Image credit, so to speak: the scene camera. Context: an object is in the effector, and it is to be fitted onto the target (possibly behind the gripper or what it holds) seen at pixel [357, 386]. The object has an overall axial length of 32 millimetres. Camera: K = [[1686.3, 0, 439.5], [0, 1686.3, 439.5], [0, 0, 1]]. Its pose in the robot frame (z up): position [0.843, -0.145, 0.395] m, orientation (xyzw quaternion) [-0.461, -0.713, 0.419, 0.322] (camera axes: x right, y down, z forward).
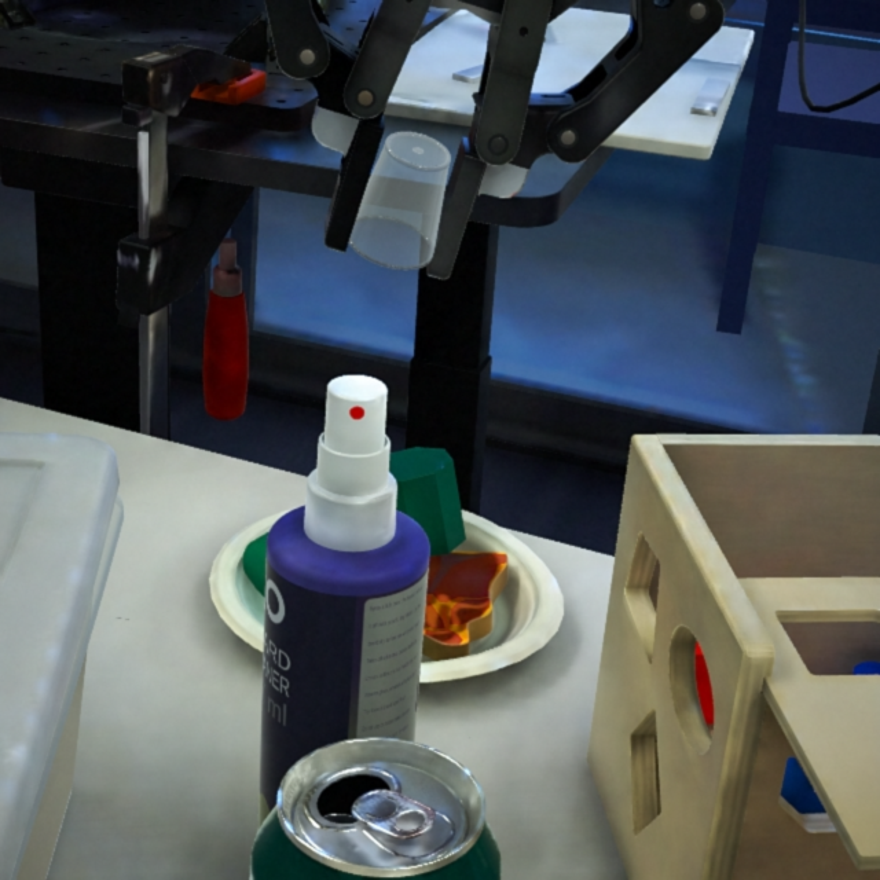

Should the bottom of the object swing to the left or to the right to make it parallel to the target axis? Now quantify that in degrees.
right, 11°

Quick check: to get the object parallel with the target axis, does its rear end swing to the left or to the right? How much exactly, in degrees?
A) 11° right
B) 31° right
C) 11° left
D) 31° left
C

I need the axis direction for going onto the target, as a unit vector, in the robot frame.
[0.00, 0.00, -1.00]

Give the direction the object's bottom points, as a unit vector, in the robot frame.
[-0.13, -0.26, -0.96]

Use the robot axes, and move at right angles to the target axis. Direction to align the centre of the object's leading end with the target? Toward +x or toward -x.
+x

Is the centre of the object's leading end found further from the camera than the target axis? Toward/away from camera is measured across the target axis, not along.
yes

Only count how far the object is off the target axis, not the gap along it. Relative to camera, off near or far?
Far

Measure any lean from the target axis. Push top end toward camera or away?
away
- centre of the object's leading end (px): (389, 243)
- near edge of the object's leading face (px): (386, 267)
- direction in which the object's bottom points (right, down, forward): [-0.27, 0.75, 0.61]
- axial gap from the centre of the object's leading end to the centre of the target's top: 43.0 mm
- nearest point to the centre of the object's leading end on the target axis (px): (365, 248)
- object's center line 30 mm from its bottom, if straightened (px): (396, 141)
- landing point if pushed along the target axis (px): (381, 380)
